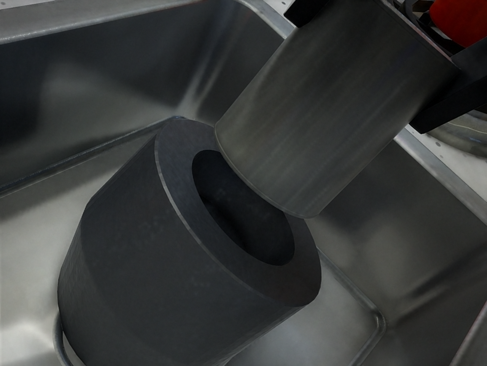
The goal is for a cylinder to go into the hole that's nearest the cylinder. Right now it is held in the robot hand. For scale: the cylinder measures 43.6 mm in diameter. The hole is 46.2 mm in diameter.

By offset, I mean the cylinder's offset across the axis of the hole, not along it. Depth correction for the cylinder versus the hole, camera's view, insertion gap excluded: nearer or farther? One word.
nearer

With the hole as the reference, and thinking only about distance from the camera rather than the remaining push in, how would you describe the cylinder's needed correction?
Closer to the camera

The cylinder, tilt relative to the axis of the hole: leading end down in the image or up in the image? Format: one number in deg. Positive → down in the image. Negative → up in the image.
7

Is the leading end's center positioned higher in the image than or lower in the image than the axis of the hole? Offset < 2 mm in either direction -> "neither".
Higher

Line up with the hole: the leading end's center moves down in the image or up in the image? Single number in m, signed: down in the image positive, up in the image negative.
0.0045

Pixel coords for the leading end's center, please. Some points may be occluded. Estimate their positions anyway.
[267, 168]

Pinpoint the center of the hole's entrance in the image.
[245, 205]

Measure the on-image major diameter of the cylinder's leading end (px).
137 px

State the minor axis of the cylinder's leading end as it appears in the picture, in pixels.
48 px

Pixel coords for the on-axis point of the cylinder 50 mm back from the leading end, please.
[377, 46]

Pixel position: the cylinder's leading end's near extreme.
[246, 185]

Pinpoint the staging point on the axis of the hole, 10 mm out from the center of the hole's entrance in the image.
[267, 186]

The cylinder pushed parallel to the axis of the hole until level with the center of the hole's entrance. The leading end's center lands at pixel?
[239, 192]

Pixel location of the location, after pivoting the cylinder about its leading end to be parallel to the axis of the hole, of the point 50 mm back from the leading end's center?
[391, 60]
